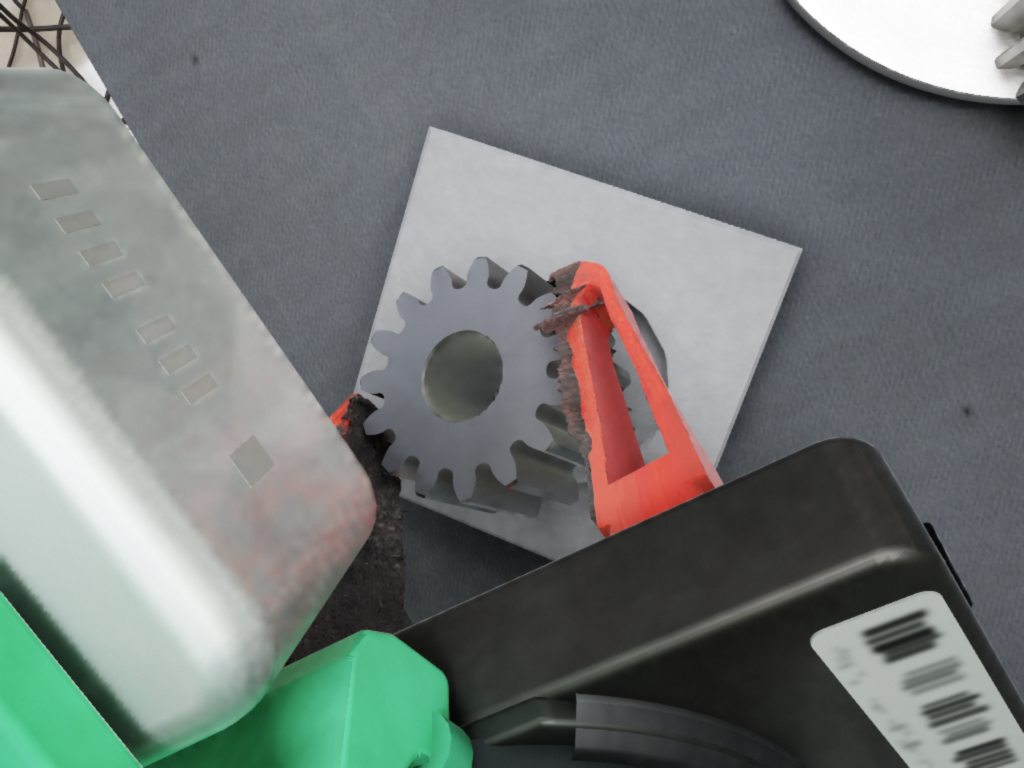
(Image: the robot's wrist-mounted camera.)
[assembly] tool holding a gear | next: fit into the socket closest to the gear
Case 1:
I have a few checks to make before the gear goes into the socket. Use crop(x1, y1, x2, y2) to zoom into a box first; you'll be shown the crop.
crop(420, 180, 780, 540)
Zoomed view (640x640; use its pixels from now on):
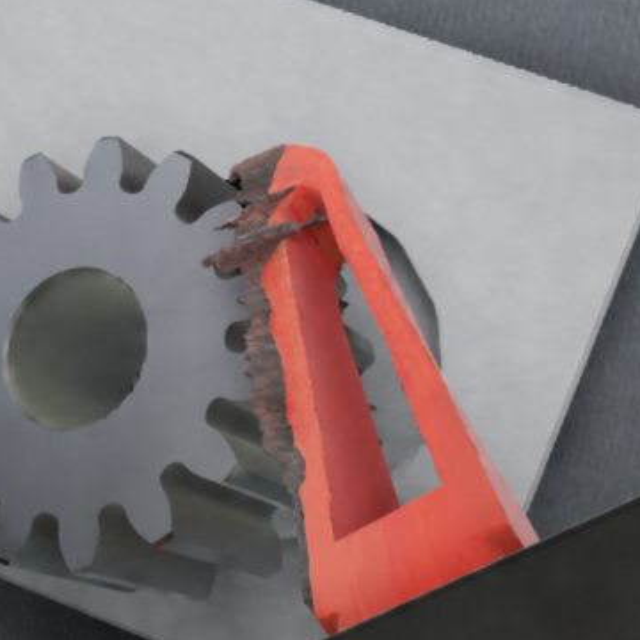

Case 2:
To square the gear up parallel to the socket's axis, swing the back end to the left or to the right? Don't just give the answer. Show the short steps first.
Leading end at (191, 403)
20 mm back along its center line: (100, 361)
If it were straight, that would be at (141, 441)
The difference has a component of 45.6 px to the left
At about 9.96 px/mm, that's 45.6 / 9.96 = 4.6 mm
Its back end leans asin(4.6 / 20) = 13° that way, so its leading end points to the right
So: Right

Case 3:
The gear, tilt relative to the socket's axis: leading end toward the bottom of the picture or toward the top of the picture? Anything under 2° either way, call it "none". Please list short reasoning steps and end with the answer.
Leading end at (191, 403)
20 mm back along its center line: (100, 361)
If it were straight, that would be at (141, 441)
The difference has a component of 74.7 px toward the top of the picture
At about 10.18 px/mm, that's 74.7 / 10.18 = 7.3 mm
Its back end leans asin(7.3 / 20) = 21° that way, so its leading end points toward the bottom of the picture
So: Down

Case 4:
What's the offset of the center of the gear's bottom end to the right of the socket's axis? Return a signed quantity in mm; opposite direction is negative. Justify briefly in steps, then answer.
Leading end at (191, 403), socket at (256, 359)
Gap along the axis ≈ 34.6 mm
Pushed straight in, it lands at (256, 353)
Its miss has a component of 0.2 px to the left
Scale that way ≈ 7.68 px/mm
Offset = 0.2 / 7.68 = 0.0 mm
So: 0.0

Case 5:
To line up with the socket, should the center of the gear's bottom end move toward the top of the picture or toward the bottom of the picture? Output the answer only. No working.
Down

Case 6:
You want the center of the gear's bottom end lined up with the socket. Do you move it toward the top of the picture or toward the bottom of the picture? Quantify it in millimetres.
0.8 mm down

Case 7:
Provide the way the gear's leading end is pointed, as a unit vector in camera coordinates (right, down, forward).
[0.45, 0.23, 0.86]
